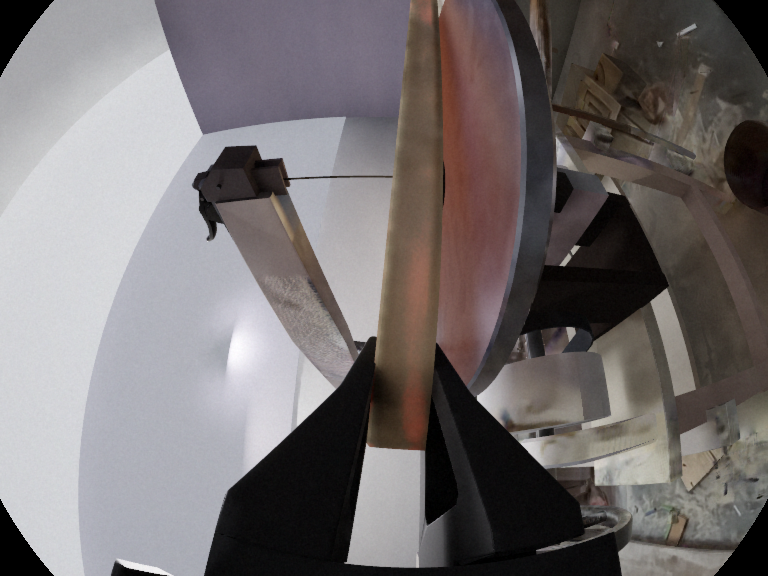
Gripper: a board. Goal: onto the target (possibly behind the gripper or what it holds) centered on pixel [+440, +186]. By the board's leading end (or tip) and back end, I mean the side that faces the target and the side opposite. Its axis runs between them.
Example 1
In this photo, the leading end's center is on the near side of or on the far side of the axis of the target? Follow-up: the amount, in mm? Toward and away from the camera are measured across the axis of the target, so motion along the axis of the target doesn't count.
Unclear from this view: somewhere between 11.0 mm to the near side and 6.0 mm to the far side. I'd look again from closer, or from another side.
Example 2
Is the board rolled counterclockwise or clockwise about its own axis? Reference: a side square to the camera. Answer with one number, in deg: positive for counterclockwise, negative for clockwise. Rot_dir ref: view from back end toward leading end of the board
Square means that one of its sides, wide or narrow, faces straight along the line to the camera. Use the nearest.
+31.9
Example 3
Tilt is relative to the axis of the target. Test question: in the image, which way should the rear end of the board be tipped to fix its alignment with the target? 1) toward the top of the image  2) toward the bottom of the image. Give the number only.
2
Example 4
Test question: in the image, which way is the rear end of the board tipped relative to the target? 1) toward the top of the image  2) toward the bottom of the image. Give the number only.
1
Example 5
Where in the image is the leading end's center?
(422, 188)
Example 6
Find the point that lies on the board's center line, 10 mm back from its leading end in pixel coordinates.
(405, 186)
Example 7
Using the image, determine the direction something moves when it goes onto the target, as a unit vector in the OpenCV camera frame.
[1.00, 0.02, -0.02]
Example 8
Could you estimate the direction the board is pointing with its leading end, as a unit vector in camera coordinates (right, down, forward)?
[1.00, 0.10, 0.00]
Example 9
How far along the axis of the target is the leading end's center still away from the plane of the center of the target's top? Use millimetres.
10.8 mm
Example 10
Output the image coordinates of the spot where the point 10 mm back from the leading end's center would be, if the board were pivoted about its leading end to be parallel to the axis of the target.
(405, 187)
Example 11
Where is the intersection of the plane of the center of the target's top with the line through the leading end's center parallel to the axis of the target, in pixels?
(440, 189)
